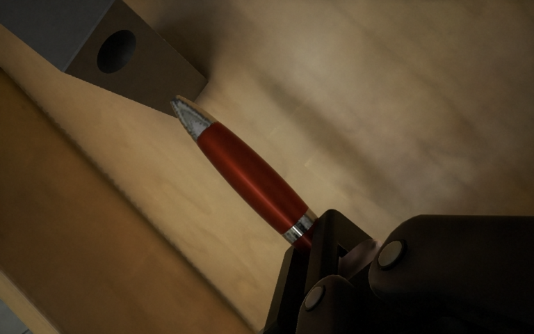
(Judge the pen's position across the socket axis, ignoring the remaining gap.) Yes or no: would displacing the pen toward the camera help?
Yes
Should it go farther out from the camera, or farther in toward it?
Farther in toward the camera, 4 mm.
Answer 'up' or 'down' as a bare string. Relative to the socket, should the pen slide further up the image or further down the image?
up
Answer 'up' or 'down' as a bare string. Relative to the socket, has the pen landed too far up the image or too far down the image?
down
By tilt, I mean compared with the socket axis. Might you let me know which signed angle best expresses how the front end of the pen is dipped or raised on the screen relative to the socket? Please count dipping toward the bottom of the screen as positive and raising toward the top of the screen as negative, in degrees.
-8.0°
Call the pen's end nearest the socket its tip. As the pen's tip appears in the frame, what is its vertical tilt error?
Tip tilted up
